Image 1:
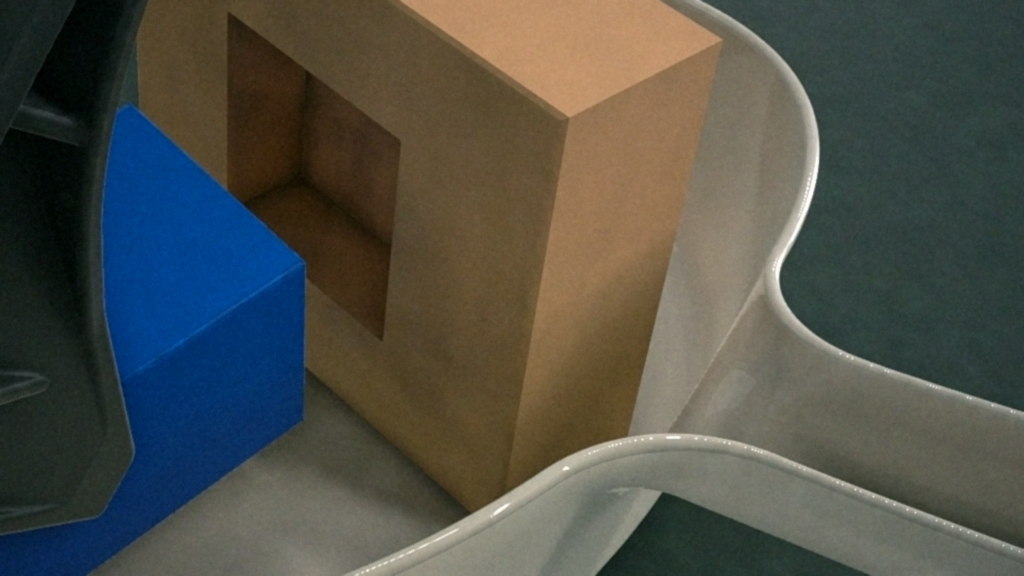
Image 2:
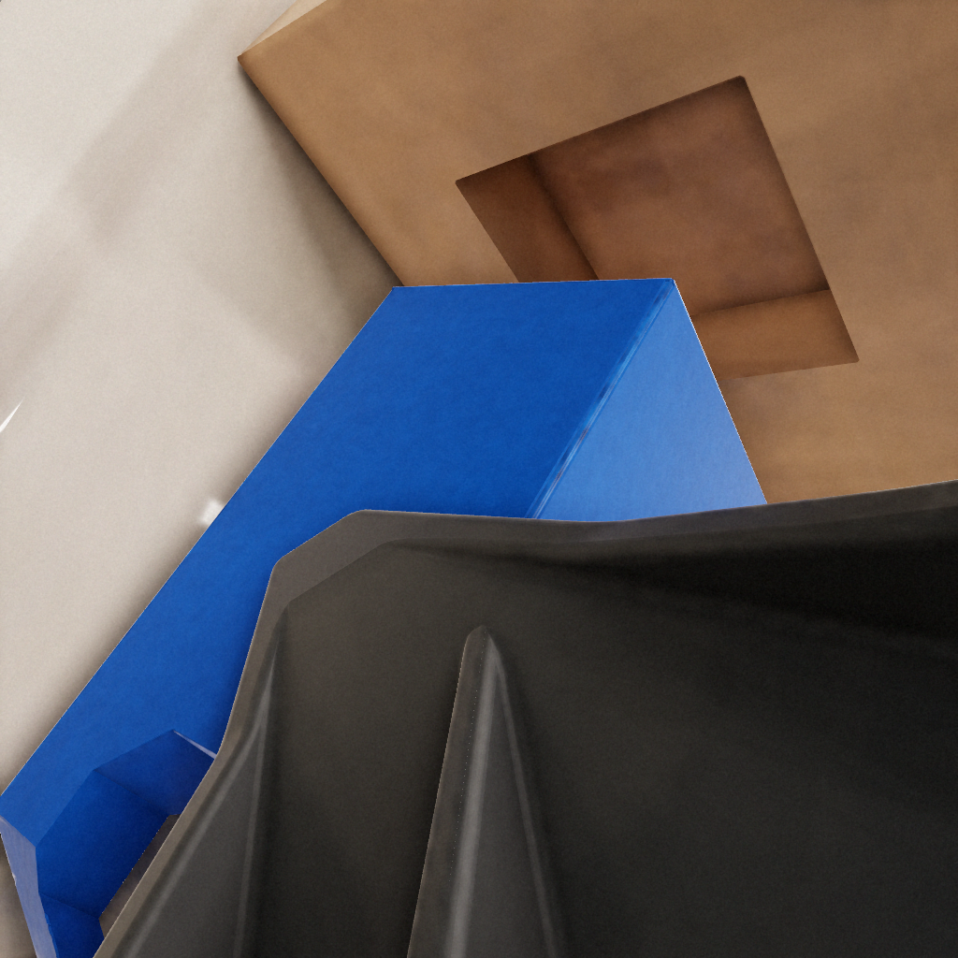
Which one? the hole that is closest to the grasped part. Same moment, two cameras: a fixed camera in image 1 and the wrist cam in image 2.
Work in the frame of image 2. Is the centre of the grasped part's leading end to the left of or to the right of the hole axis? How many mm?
left, 0.5 mm

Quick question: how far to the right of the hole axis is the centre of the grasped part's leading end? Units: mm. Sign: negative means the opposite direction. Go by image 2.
-0.5

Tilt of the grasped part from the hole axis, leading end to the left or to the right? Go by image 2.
right

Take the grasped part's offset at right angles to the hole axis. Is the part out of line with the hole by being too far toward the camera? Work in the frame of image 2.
No

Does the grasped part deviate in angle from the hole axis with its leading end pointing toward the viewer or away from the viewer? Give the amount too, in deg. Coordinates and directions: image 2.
toward, 6°

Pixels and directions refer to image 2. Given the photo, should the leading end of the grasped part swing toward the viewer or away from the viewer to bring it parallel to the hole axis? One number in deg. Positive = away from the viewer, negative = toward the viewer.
6

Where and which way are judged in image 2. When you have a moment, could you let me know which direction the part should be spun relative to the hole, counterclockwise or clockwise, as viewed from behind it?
Counterclockwise

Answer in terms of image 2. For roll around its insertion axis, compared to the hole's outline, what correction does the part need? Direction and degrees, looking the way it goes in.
Counterclockwise 6°

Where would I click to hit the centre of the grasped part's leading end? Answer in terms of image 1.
[219, 265]

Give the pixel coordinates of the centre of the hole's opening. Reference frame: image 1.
[306, 179]

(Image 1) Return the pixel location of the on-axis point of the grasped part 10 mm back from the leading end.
[172, 296]

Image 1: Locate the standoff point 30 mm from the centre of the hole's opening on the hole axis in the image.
[164, 246]

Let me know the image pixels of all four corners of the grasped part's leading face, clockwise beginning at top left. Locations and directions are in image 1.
[128, 100], [306, 261], [304, 421], [147, 269]

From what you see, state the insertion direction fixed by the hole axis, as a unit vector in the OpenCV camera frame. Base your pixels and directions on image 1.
[0.71, -0.41, 0.57]

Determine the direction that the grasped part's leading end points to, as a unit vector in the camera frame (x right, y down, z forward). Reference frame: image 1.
[0.70, -0.51, 0.49]

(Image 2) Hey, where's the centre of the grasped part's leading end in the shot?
[583, 404]

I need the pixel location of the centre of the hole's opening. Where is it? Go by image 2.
[652, 269]

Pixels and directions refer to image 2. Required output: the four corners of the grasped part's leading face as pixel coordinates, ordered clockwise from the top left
[391, 285], [674, 276], [776, 524], [526, 484]

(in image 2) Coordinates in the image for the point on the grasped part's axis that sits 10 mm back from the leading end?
[550, 459]

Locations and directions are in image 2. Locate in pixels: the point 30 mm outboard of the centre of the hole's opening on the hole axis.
[580, 419]

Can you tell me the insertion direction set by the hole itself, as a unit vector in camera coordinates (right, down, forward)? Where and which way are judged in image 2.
[0.41, -0.75, 0.52]

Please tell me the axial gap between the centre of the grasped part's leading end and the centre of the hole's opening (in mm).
22.2 mm

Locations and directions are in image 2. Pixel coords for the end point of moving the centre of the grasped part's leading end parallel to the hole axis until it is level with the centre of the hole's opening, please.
[634, 300]

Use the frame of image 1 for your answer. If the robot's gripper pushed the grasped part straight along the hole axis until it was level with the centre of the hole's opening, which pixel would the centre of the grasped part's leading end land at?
[321, 215]
